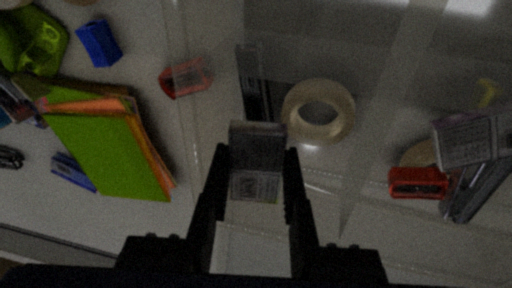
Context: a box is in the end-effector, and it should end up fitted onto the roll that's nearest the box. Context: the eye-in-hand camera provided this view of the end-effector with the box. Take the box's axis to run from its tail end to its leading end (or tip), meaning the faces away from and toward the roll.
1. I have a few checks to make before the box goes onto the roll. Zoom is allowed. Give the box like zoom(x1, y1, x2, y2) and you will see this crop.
zoom(140, 0, 380, 240)
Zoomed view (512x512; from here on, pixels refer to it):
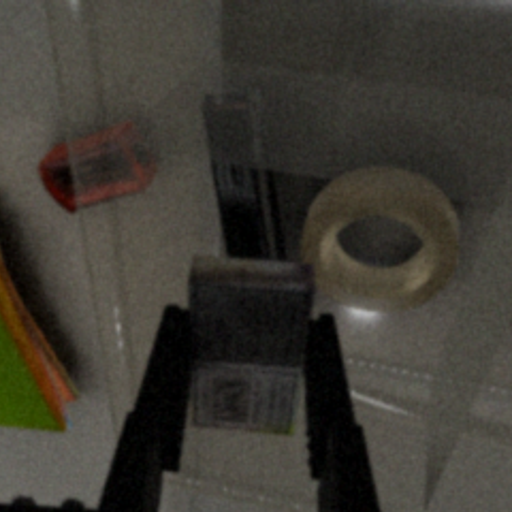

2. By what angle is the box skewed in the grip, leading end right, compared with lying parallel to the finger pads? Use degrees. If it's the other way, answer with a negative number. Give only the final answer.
2

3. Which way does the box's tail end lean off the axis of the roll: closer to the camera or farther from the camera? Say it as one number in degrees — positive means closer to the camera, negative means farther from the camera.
4

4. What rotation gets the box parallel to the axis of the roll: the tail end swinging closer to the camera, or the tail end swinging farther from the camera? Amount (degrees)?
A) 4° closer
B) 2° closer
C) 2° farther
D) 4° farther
D

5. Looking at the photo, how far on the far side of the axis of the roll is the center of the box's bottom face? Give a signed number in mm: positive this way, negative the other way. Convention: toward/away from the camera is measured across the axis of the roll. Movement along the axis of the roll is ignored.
3.1
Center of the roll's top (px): (376, 256)
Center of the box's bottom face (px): (248, 338)
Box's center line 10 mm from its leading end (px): (245, 365)
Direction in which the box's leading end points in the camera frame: [0.07, -0.64, 0.77]
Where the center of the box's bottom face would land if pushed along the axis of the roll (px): (278, 244)
